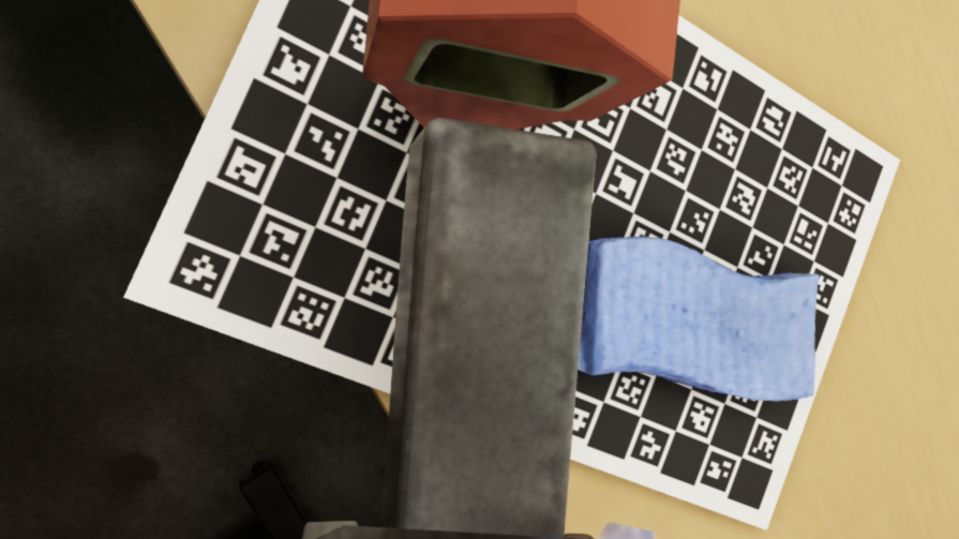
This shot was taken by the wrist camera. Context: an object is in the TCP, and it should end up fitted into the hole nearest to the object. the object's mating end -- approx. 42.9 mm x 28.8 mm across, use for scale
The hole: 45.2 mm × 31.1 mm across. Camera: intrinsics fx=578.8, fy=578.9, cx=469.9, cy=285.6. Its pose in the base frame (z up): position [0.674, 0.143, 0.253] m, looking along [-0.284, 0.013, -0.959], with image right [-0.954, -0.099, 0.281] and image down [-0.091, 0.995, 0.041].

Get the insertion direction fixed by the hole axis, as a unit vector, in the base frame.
[0.00, -1.00, 0.00]
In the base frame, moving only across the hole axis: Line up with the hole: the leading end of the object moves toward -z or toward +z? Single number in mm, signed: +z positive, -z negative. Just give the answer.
-5.0
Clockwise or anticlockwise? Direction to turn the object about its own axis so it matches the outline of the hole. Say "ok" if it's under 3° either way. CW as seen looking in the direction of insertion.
ok
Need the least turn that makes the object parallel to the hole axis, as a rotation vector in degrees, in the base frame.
[0, 0, -1]
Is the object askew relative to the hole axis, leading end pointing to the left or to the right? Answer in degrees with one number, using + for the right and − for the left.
-1
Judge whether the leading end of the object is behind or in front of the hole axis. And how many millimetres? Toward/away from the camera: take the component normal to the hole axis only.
5.3 mm in front
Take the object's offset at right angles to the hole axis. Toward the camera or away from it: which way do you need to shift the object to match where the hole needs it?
Away
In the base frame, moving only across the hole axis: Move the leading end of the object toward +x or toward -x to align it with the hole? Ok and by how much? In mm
1.8 mm -x
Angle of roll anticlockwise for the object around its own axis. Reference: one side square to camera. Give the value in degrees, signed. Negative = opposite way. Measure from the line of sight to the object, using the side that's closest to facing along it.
-16
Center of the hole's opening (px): (506, 80)
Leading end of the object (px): (500, 139)
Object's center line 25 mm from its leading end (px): (491, 237)
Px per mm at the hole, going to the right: 3.8
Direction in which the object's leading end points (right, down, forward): [0.09, -1.00, -0.01]
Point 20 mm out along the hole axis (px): (498, 156)
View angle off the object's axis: 76°
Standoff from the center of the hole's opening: 16.8 mm
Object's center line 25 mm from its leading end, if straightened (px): (490, 237)
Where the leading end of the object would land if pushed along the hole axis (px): (506, 73)
